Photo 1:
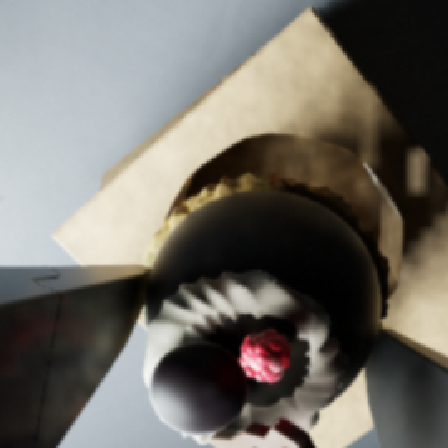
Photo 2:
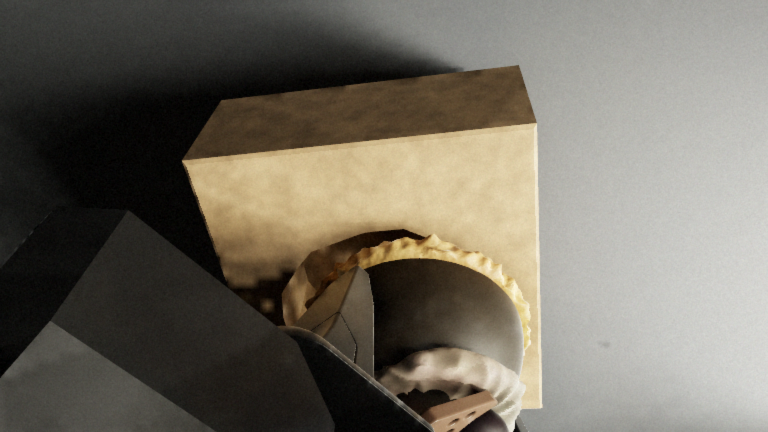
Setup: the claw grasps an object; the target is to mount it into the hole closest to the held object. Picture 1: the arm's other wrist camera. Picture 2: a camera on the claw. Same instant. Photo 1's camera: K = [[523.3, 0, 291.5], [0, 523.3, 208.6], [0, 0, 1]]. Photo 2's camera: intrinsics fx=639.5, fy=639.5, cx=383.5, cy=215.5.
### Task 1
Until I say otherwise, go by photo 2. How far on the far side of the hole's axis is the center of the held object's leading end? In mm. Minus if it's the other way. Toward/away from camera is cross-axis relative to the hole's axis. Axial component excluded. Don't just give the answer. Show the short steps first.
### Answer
Photo 2: leading end at (417, 323), hole at (389, 318)
Photo 1: leading end at (266, 290), hole at (285, 254)
Let g be the gap along the axis, d the offset away from photo 2's camera, and s the offset to the right in photo 2
s ≈ 8.4 mm
In photo 2 it looks 0.6 mm out along the axis: 0.69 g + 0.73 d - 0.02 s = 0.6
In photo 1 it looks 9.4 mm out along the axis: 0.34 g - 0.83 d + 0.45 s = 9.4
Solving: g = 5.8 mm, d = -4.4 mm
Answer: -4.4
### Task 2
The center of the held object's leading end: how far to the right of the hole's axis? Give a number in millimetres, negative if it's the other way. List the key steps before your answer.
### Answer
Leading end at (417, 323), hole at (389, 318)
Gap along the axis ≈ 5.8 mm
Pushed straight in, it lands at (418, 309)
Its miss has a component of 27.8 px to the right
Scale that way ≈ 3.33 px/mm
Offset = 27.8 / 3.33 = 8.3 mm
Answer: +8.3
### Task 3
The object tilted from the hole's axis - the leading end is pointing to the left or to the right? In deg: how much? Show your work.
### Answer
Leading end at (417, 323)
30 mm back along its center line: (420, 404)
If it were straight, that would be at (415, 406)
The difference has a component of 4.5 px to the right
At about 3.97 px/mm, that's 4.5 / 3.97 = 1.1 mm
Its rear end leans asin(1.1 / 30) = 2° that way, so its leading end points to the left
Answer: 2° left
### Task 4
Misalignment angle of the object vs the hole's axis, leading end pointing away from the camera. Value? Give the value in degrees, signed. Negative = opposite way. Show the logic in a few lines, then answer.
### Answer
If it were straight, the object would be seen about 44° from end-on
It's seen about 42° from end-on
Its rear end leans 44 - 42 = 2° nearer to the camera, so its leading end points further from the camera
Answer: +2
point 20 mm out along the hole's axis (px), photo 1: (285, 283)
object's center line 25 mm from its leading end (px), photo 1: (261, 340)
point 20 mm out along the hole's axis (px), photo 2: (385, 368)
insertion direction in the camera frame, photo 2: [0.06, -0.56, 0.83]
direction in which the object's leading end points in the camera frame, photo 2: [0.02, -0.54, 0.84]
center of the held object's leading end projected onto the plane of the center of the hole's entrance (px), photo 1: (267, 282)
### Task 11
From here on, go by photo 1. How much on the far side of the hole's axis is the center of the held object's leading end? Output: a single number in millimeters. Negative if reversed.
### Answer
+8.1
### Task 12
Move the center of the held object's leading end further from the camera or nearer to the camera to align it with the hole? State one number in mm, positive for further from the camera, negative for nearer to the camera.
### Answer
-8.1
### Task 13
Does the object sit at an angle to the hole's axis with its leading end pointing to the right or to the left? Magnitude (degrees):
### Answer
1° right
